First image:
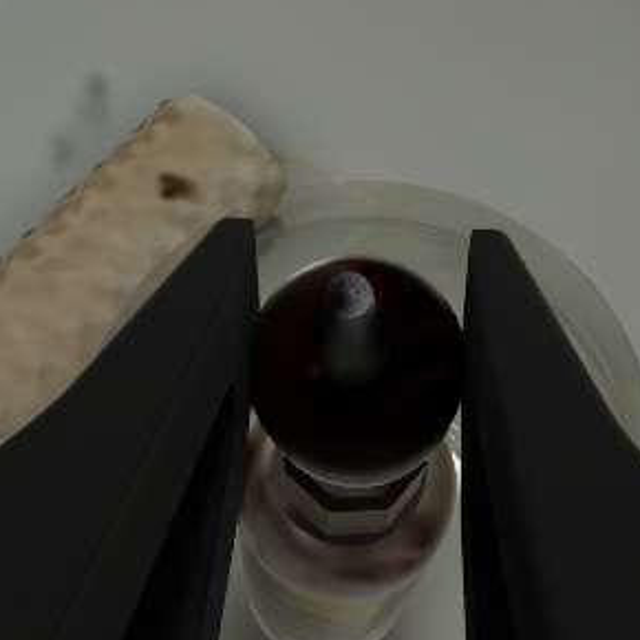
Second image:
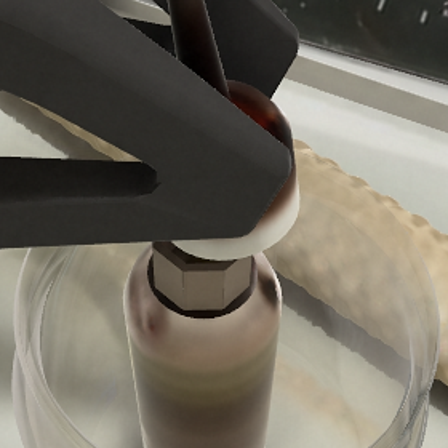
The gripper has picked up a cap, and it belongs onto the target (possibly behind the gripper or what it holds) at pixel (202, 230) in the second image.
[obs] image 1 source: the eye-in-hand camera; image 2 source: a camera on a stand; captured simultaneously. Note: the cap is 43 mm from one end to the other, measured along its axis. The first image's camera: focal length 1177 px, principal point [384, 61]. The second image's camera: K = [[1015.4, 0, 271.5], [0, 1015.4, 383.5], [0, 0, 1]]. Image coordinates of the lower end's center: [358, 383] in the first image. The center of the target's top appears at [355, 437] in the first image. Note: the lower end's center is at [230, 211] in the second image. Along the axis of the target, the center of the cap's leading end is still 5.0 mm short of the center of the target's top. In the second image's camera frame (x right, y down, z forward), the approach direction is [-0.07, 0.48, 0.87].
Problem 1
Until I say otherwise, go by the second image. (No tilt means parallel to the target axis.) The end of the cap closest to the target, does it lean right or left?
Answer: It leans right.
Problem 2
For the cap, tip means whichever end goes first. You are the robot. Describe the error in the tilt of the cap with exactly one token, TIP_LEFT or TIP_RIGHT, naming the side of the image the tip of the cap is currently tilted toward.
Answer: TIP_RIGHT
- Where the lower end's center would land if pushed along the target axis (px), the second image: [229, 232]
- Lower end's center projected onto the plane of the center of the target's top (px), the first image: [356, 399]
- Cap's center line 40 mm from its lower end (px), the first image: [348, 301]
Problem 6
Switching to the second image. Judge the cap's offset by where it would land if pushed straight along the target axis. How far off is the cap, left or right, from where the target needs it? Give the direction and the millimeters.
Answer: 4.0 mm right
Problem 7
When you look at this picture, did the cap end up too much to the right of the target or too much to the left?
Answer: right
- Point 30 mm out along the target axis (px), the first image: [372, 332]
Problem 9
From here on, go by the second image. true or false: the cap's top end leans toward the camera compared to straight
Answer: false
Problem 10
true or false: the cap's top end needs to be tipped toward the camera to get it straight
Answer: true
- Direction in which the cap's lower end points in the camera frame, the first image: [0.00, 0.40, 0.92]
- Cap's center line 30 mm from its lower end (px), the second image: [194, 40]
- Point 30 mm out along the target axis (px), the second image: [205, 79]
